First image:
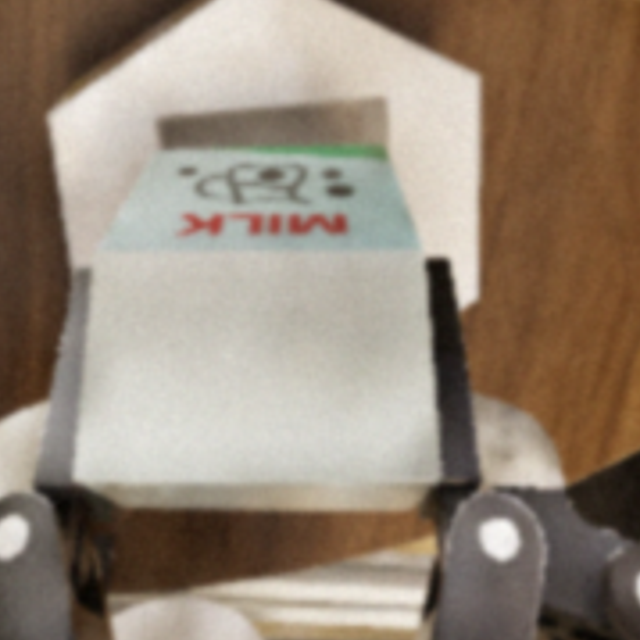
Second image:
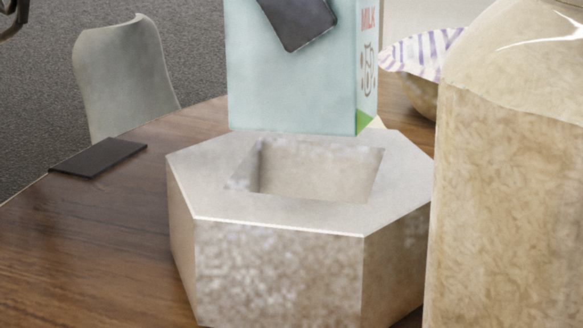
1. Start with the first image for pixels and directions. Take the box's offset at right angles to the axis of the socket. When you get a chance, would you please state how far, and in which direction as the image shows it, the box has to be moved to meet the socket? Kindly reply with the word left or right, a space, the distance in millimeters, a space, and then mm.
right 4 mm
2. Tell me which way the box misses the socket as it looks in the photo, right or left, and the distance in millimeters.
Left, 4 millimeters
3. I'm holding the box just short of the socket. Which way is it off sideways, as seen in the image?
Left.
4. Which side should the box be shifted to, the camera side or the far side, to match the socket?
The camera side, 1 mm.
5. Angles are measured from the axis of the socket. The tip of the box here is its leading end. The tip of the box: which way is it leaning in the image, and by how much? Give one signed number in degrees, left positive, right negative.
-10°
